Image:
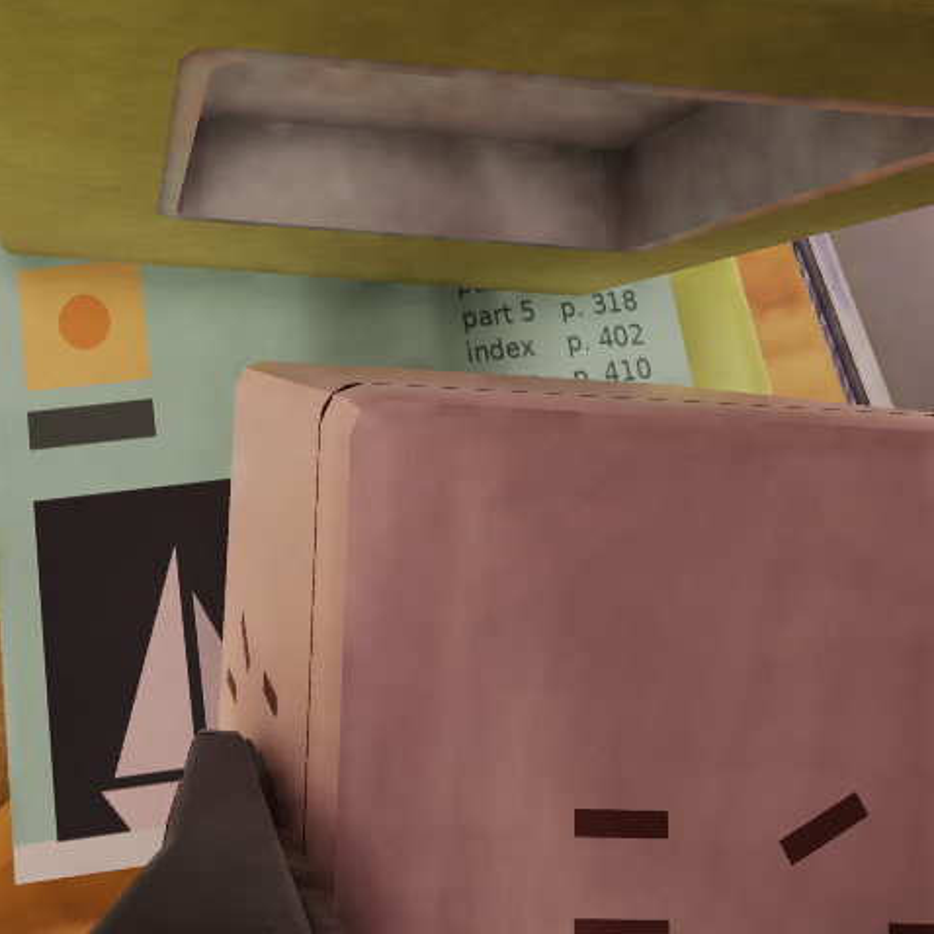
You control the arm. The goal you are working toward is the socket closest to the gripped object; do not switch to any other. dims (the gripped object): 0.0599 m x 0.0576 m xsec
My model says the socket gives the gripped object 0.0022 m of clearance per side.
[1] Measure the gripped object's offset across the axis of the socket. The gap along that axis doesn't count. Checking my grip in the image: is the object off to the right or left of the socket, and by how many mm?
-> Right, 7.4 mm
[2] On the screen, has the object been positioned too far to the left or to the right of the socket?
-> It has been positioned too far to the right.
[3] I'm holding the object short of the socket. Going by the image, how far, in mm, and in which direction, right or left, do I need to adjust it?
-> 7.4 mm, left
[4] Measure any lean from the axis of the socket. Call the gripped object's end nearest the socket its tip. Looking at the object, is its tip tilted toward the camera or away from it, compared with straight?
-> toward
